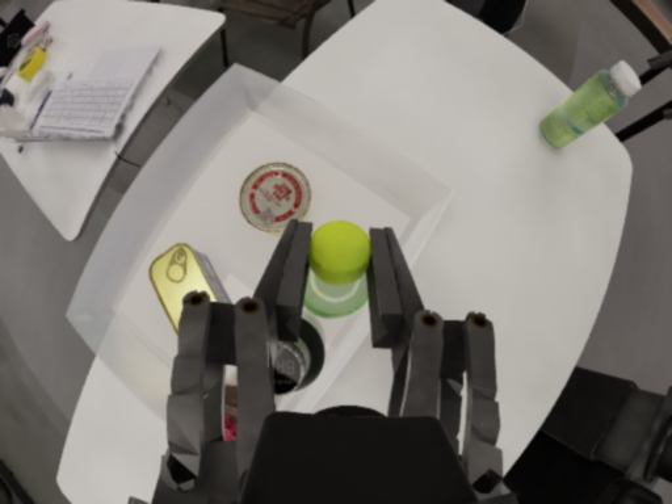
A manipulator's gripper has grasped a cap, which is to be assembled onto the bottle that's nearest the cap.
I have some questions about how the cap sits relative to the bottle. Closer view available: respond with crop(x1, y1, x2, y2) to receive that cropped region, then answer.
crop(270, 180, 410, 320)
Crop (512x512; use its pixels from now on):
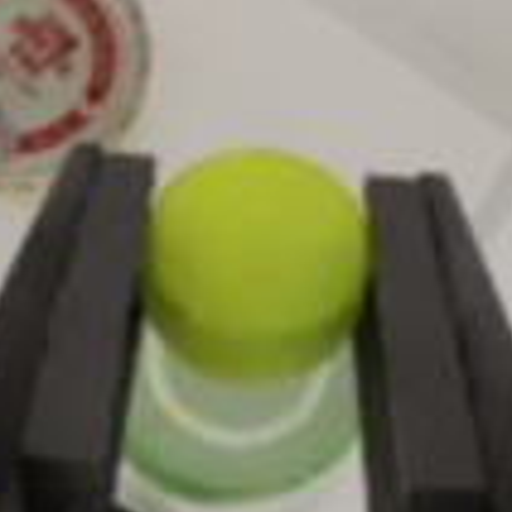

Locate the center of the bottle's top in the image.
(241, 350)

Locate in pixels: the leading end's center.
(251, 286)

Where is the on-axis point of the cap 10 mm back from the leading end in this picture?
(257, 249)

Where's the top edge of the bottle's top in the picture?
(241, 267)

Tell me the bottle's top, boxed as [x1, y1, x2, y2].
[157, 269, 323, 431]

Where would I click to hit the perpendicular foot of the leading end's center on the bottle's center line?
(244, 345)

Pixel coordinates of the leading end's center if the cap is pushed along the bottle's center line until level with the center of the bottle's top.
(248, 297)

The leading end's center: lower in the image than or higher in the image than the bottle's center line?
Higher

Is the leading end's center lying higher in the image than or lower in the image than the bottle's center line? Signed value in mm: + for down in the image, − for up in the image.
-8.2

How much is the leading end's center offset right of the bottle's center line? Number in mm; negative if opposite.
1.1

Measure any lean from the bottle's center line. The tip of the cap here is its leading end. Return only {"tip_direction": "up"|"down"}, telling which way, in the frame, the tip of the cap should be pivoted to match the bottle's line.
{"tip_direction": "up"}

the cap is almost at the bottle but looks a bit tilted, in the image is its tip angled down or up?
its tip is angled down.

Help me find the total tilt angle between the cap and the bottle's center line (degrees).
23

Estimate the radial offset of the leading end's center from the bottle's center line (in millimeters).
8.3
